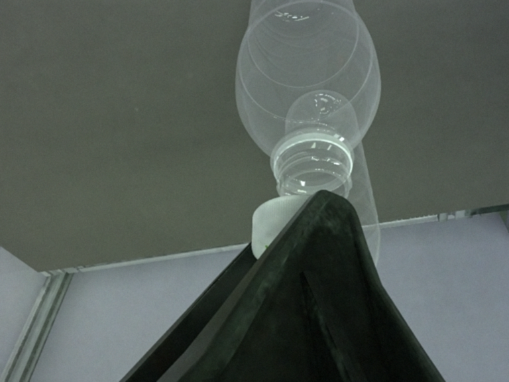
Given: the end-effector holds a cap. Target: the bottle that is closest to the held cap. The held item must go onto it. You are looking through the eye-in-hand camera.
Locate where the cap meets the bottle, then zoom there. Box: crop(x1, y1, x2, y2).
crop(200, 100, 400, 300)
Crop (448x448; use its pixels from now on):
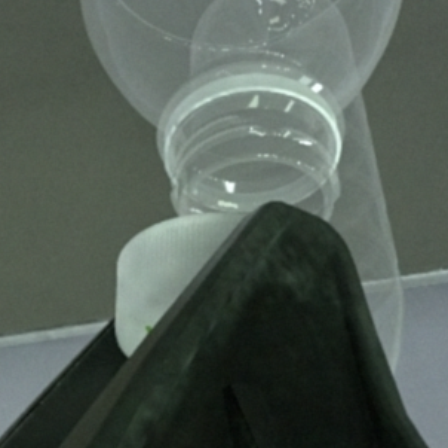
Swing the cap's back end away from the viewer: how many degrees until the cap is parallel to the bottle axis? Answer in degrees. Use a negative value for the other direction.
-6
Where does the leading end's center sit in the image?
[217, 270]
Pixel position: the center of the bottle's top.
[255, 209]
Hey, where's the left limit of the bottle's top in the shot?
[177, 213]
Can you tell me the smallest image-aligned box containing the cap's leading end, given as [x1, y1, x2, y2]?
[117, 212, 320, 318]
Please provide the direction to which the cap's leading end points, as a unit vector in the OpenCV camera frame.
[0.05, -0.81, 0.59]
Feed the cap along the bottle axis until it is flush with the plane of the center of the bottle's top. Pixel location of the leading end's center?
[215, 209]
